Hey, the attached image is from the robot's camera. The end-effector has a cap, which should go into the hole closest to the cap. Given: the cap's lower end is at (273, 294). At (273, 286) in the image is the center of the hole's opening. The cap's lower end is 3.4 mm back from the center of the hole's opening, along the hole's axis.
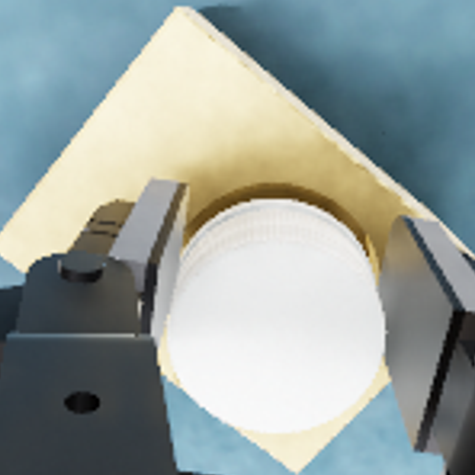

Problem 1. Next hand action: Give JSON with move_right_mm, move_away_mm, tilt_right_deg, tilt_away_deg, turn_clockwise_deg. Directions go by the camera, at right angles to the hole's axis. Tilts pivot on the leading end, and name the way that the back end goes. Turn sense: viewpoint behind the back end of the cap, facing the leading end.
{"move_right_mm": 0.1, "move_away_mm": -0.2, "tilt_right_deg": 1, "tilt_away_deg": -2, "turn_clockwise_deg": 0}

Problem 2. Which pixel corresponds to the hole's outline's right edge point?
(379, 274)

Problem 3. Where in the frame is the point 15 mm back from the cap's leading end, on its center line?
(275, 331)

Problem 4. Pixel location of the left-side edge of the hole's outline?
(167, 297)

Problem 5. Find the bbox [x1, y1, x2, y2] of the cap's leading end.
[174, 199, 373, 381]

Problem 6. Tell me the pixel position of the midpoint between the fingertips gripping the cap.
(283, 262)

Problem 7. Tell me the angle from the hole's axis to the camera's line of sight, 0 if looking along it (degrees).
22 degrees

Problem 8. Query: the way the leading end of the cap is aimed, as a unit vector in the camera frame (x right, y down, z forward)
[0.02, -0.29, 0.96]

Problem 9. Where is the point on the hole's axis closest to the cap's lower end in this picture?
(273, 292)

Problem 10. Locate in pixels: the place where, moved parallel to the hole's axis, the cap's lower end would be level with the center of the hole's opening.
(272, 287)

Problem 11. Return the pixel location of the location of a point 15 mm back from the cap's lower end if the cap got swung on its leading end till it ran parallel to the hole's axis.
(277, 328)

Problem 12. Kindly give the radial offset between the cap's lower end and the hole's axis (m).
0.0003 m
